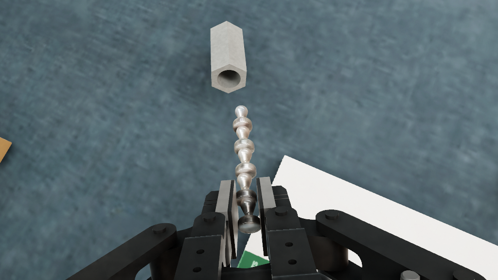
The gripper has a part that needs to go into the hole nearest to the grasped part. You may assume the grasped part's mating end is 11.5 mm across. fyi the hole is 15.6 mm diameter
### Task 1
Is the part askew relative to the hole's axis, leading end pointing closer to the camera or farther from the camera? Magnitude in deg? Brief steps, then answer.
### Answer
Leading end at x=241, y=108
50 mm back along its center line: x=246, y=178
If it were straight, that would be at x=247, y=178
The difference has a component of 0.4 px closer to the camera
At about 1.04 px/mm, that's 0.4 / 1.04 = 0.4 mm
Its tail end leans asin(0.4 / 50) = 0° that way
Answer: 0°

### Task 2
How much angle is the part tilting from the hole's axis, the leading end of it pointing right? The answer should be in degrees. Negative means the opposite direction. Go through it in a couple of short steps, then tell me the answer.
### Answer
Leading end at x=241, y=108
50 mm back along its center line: x=246, y=178
If it were straight, that would be at x=247, y=178
The difference has a component of 1.2 px left
At about 1.92 px/mm, that's 1.2 / 1.92 = 0.6 mm
Its tail end leans asin(0.6 / 50) = 1° that way, so its leading end points right
Answer: 1

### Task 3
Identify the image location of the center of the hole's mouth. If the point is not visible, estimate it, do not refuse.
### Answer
x=228, y=79

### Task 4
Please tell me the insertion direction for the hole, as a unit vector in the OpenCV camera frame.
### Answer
[-0.08, -0.78, 0.62]

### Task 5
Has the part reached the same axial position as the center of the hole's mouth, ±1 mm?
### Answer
no

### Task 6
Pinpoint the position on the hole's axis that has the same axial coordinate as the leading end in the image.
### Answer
x=230, y=109

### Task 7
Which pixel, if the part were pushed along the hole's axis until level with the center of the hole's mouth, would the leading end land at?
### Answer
x=238, y=78
